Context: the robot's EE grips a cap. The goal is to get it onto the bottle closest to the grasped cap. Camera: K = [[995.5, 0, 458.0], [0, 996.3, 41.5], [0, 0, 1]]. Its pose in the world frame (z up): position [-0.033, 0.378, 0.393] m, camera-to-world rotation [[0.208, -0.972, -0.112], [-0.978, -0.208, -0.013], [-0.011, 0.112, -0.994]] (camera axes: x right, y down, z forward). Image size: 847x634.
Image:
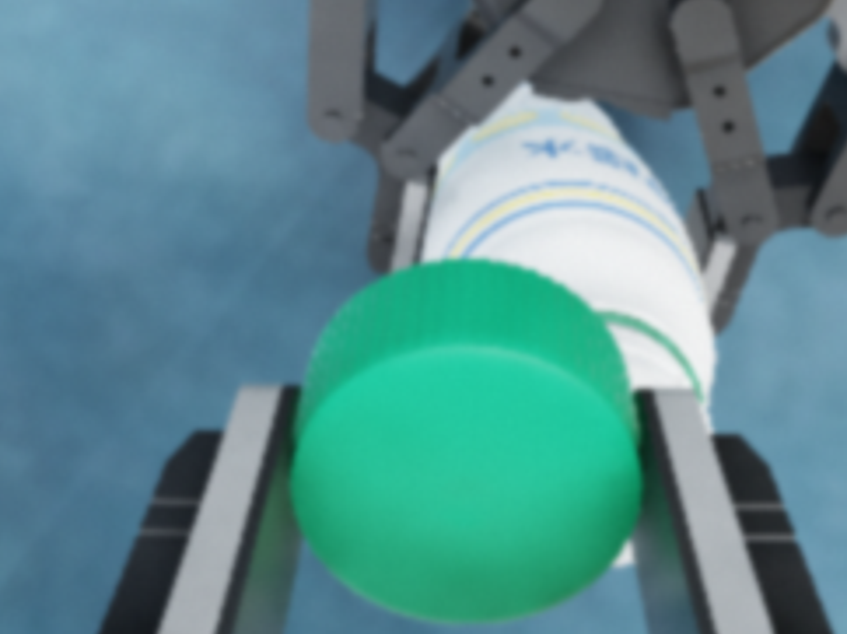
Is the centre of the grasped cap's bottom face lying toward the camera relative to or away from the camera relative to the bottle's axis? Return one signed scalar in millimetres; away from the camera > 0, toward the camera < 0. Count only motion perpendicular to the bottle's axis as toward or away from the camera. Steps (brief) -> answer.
Leading end at (467, 397), bottle at (604, 466)
Gap along the axis ≈ 23.3 mm
Pushed straight on, it lands at (467, 326)
Its miss has a component of 157.3 px toward the camera
Scale that way ≈ 6.2 px/mm
Offset = 157.3 / 6.2 = 25.4 mm
Answer: -25.4
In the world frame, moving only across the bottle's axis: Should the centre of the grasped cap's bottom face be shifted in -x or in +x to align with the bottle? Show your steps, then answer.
Move right ≈ 17.8 mm, along [0.35, -0.94, 0.00]
Move away from the camera ≈ 25.4 mm, along [-0.94, -0.35, 0.00]
x: 17.8 × 0.35 + 25.4 × -0.94 = -17.6 mm
Answer: -x
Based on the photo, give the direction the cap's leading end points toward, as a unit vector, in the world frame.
[0.22, 0.04, -0.97]
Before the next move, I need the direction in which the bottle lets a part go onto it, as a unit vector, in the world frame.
[0.00, 0.00, -1.00]
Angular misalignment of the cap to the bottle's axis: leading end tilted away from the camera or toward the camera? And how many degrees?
13° toward
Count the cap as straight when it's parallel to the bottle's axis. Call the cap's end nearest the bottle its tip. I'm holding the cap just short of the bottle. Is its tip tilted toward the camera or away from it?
Toward the camera.
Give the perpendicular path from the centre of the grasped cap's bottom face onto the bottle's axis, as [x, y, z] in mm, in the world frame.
[-17.6, -25.5, 0.0]
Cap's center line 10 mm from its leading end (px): (466, 453)
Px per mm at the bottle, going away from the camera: 6.1
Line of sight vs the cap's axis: 39°
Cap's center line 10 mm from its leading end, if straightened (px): (467, 436)
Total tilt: 13°
